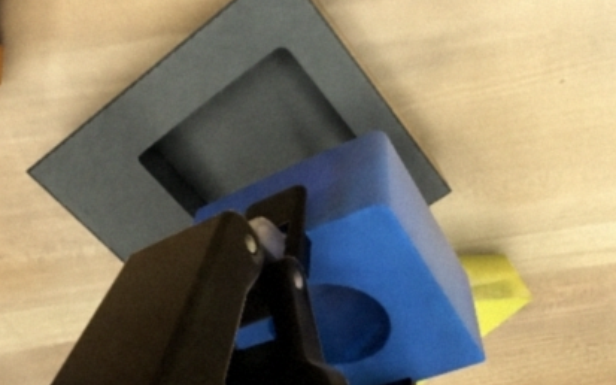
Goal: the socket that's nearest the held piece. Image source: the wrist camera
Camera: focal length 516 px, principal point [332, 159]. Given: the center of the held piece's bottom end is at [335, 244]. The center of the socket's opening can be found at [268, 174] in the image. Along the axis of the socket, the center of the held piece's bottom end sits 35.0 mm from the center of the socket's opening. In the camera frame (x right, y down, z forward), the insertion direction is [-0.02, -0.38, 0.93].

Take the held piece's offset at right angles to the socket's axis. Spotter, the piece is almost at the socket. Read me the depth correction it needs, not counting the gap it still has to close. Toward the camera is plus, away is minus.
+10.2 mm

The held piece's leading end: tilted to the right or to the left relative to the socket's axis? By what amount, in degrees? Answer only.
right, 2°

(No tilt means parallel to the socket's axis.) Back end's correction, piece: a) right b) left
a

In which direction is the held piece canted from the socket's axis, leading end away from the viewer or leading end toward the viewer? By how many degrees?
toward, 12°

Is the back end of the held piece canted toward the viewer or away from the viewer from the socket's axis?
away

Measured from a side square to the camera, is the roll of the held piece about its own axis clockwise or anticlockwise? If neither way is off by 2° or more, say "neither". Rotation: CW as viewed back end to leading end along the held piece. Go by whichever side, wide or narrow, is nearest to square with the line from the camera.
anticlockwise

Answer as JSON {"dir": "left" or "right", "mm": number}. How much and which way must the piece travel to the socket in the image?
{"dir": "left", "mm": 28.9}

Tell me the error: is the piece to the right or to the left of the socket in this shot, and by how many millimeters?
To the right, 28.9 millimeters

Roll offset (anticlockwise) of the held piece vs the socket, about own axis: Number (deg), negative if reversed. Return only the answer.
-8

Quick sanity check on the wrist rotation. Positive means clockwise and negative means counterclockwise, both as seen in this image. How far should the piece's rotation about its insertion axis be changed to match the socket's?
-8°

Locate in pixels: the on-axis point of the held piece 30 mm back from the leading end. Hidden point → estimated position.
[330, 307]

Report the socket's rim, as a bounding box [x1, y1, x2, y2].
[134, 41, 398, 284]

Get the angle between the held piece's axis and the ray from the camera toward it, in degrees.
43°

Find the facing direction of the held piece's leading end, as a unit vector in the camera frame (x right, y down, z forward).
[0.05, -0.55, 0.83]

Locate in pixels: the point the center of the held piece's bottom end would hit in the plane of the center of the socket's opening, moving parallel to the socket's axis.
[333, 201]

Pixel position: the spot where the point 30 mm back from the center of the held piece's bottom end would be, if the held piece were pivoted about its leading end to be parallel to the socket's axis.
[336, 293]

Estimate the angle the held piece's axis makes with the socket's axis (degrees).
12°
